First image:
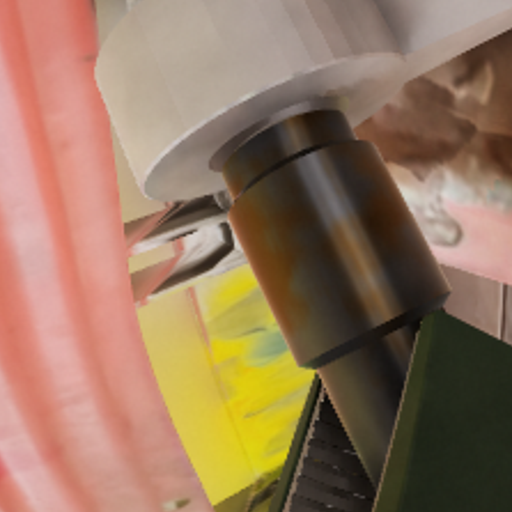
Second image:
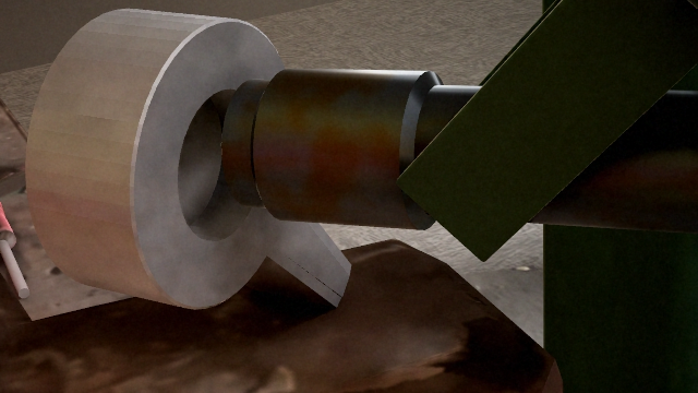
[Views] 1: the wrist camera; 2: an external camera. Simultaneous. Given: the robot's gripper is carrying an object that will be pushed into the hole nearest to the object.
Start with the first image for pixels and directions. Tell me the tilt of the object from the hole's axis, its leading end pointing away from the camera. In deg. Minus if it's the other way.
6.8
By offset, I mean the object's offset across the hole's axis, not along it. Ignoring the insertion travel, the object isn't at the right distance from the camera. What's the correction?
Move it farther from the camera.
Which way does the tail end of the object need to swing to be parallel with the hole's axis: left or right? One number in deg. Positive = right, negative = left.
-0.9
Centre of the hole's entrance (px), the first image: [279, 135]
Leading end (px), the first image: [280, 140]
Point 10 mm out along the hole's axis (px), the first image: [299, 175]
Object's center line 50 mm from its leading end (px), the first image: [389, 356]
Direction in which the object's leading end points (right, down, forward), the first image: [-0.44, -0.88, 0.21]
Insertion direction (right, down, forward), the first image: [-0.43, -0.90, 0.09]
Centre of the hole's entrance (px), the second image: [223, 165]
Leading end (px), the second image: [244, 142]
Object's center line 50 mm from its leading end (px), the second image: [454, 152]
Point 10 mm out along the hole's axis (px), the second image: [260, 171]
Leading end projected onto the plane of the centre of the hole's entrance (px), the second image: [234, 141]
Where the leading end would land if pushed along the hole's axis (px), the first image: [275, 129]
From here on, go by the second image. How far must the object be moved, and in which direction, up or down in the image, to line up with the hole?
5.9 mm down
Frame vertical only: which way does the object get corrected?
Toward the bottom
